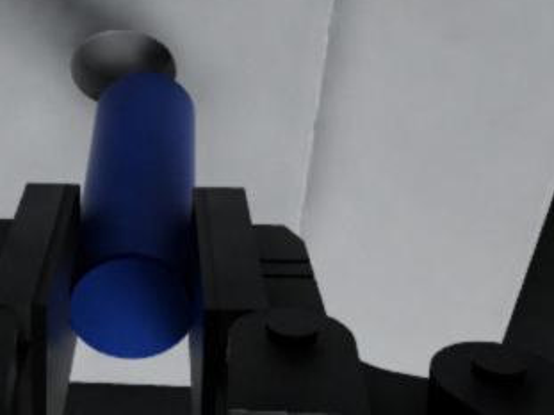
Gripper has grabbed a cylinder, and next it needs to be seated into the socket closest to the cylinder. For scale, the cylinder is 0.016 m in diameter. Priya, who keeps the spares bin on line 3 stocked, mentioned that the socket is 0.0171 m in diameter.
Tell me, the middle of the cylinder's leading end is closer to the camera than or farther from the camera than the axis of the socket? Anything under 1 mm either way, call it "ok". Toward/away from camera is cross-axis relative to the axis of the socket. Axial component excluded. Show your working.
Leading end at (145,114), socket at (122,70)
Gap along the axis ≈ 6.4 mm
Pushed straight in, it lands at (147,87)
Its miss has a component of 14.6 px farther from the camera
Scale that way ≈ 4.43 px/mm
Offset = 14.6 / 4.43 = 3.3 mm
=> Farther

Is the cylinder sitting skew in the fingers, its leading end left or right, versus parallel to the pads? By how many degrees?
Right, 1°

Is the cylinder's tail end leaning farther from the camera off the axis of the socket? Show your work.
If it were straight, the cylinder would be seen about 45° from end-on
It's seen about 29° from end-on
Its tail end leans 45 - 29 = 16° closer to the camera, so its leading end points farther from the camera
=> No
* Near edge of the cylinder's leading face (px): (149,70)
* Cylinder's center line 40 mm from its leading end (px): (134,265)
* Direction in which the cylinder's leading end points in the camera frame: [0.01, -0.39, 0.92]
